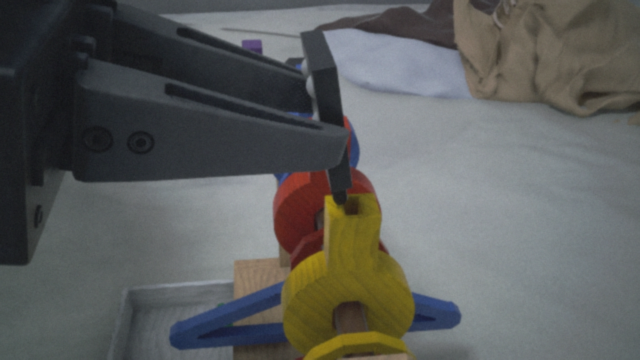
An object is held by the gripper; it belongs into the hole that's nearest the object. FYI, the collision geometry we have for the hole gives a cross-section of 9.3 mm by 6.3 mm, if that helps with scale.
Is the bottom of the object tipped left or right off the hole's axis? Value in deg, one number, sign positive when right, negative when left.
+9

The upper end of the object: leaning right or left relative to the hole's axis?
left

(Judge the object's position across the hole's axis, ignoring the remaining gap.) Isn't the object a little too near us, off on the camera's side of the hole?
No

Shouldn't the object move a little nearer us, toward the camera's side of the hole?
Yes

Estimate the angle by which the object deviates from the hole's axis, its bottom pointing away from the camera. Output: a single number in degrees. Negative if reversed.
+2

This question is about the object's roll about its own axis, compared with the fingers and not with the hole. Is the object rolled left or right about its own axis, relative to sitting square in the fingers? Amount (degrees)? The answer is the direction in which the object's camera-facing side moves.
0 degrees

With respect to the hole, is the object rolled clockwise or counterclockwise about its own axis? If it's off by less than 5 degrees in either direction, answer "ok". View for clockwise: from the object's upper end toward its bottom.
ok

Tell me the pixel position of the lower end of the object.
(339, 200)

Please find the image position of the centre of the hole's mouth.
(352, 205)

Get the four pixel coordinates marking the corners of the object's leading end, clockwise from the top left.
(332, 195), (343, 193), (347, 204), (335, 207)

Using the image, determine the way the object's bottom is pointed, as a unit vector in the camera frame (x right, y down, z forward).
[0.14, 0.81, 0.58]

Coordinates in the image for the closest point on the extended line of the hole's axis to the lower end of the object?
(352, 202)

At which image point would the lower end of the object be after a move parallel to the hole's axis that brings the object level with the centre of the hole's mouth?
(339, 202)

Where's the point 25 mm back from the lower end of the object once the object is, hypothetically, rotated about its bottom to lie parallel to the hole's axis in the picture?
(342, 138)
